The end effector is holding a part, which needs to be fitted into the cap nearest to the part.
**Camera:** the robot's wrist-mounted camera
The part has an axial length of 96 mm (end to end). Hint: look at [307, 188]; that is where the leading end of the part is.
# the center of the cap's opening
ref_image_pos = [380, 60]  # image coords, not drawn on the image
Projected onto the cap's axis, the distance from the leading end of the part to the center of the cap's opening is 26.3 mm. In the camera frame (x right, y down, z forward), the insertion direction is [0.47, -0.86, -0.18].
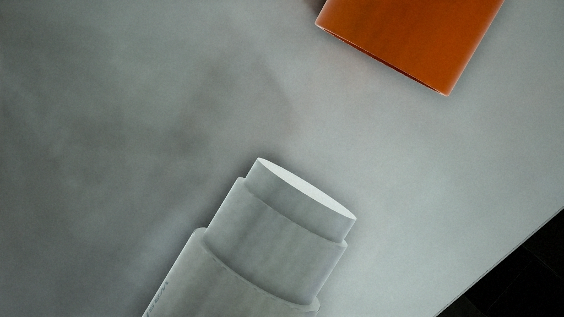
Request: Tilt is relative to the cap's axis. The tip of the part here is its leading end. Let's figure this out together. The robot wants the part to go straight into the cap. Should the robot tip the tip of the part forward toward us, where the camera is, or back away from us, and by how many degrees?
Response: Forward toward us, 6 degrees.
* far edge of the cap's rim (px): [379, 61]
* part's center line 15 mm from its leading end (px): [264, 257]
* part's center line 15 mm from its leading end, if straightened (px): [268, 256]
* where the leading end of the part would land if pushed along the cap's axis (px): [379, 59]
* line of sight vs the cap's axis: 89°
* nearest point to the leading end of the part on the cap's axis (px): [309, 185]
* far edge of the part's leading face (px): [309, 183]

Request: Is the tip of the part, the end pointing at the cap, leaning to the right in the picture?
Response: Yes

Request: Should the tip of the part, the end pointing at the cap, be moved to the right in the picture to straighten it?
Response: No
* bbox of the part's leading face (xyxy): [257, 157, 356, 219]
